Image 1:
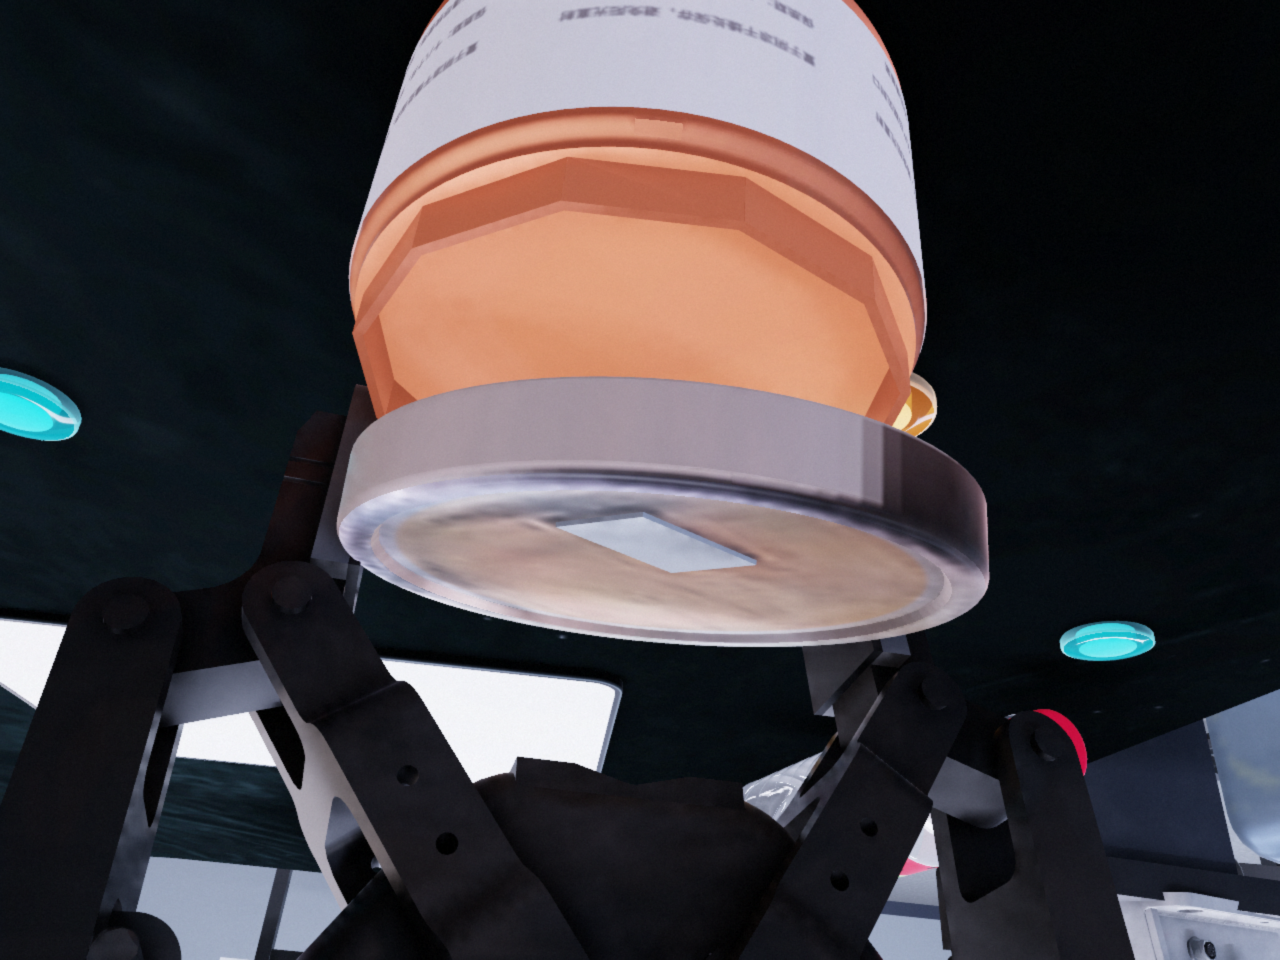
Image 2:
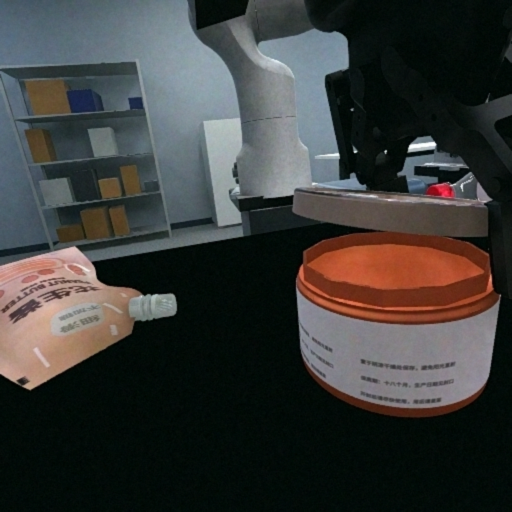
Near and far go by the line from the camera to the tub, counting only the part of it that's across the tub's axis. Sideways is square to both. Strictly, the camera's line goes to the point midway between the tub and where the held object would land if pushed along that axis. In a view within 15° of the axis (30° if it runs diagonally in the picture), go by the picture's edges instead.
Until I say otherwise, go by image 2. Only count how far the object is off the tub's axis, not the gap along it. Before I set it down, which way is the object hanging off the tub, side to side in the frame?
Left
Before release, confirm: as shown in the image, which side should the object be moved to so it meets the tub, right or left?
Right
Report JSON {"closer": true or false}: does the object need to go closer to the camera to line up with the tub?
{"closer": true}
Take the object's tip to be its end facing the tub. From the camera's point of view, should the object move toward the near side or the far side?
Toward the near side.
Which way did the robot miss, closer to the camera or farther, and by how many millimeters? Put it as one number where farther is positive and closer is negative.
+7.2 mm
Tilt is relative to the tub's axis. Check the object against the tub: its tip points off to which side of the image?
Left
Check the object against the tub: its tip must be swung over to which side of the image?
Right
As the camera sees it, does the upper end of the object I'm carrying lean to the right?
Yes
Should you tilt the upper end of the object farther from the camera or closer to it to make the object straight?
closer
